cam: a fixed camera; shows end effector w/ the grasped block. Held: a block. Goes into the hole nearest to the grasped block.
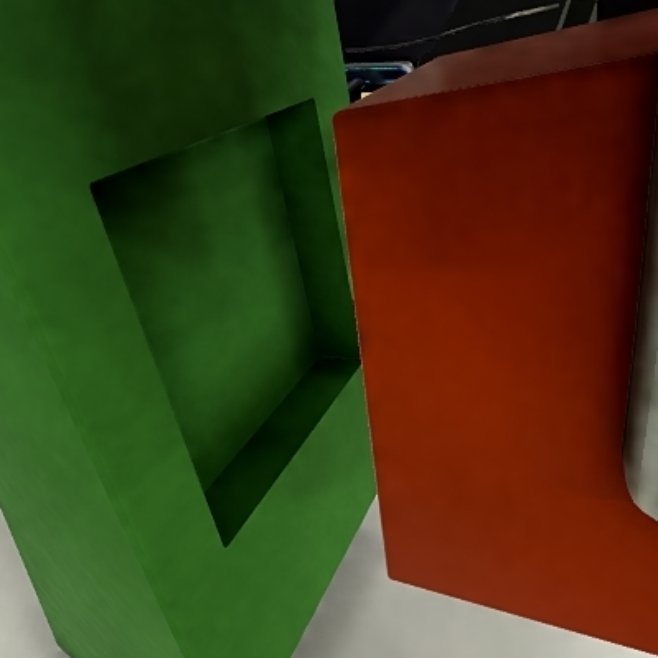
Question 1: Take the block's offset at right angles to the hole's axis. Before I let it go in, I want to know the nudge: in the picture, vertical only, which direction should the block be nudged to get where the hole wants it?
Down
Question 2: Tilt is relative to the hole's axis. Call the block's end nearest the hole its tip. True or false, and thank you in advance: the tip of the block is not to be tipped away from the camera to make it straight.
False
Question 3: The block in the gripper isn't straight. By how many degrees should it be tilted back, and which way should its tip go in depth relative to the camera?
8°, tip away from the camera
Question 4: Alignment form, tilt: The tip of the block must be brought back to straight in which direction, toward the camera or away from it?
The tip must be brought back 8° away from the camera.
